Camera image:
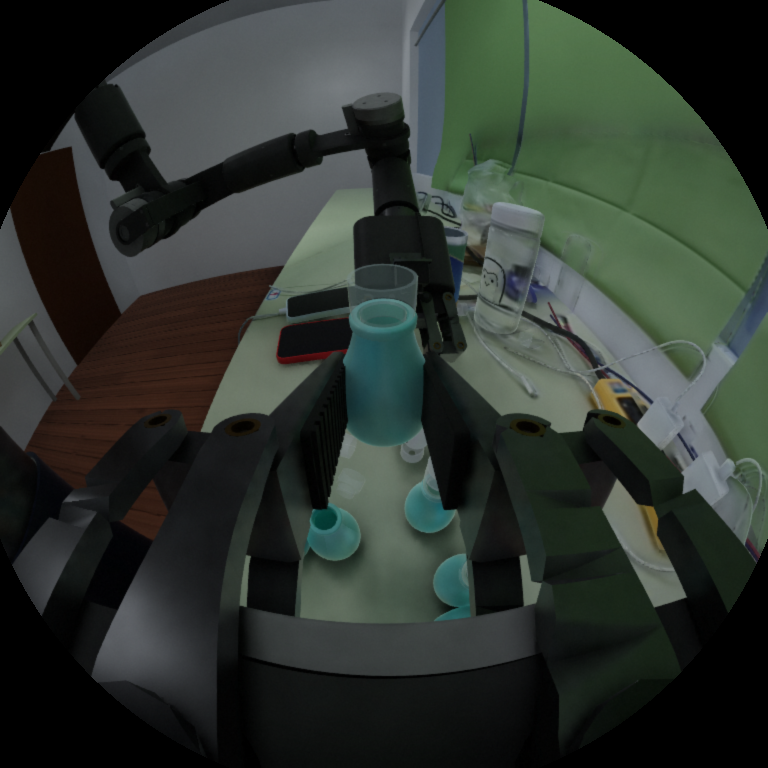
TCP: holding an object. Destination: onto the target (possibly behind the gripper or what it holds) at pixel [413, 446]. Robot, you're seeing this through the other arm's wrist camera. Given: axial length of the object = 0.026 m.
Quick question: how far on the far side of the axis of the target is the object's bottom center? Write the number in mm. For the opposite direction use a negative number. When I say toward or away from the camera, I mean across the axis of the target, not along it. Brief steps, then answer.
Bottom at [416, 439], target at [413, 446]
Gap along the axis ≈ 10.5 mm
Pushed straight on, it lands at [415, 446]
Its miss has a component of 0.0 px toward the camera
Scale that way ≈ 1.0 px/mm
Offset = 0.0 / 1.0 = 0.0 mm
=> 0.0

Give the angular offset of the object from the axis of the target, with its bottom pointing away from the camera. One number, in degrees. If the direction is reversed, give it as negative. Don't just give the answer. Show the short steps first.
If it were straight, the object would be seen about 35° from end-on
It's seen about 36° from end-on
Its back end leans 36 - 35 = 1° away from the camera, so its bottom points toward the camera
=> -1

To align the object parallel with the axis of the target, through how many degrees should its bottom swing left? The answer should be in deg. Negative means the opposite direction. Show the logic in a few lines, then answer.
Bottom at [416, 439]
10 mm back along its center line: [416, 432]
If it were straight, that would be at [417, 432]
The difference has a component of 0.9 px left
At about 1.29 px/mm, that's 0.9 / 1.29 = 0.7 mm
Its back end leans asin(0.7 / 10) = 4° that way, so its bottom points right
=> 4
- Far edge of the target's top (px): [414, 436]
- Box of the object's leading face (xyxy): [404, 429, 428, 449]
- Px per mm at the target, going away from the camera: 1.0
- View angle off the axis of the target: 33 degrees
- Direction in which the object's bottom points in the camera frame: [0.07, 0.73, 0.68]
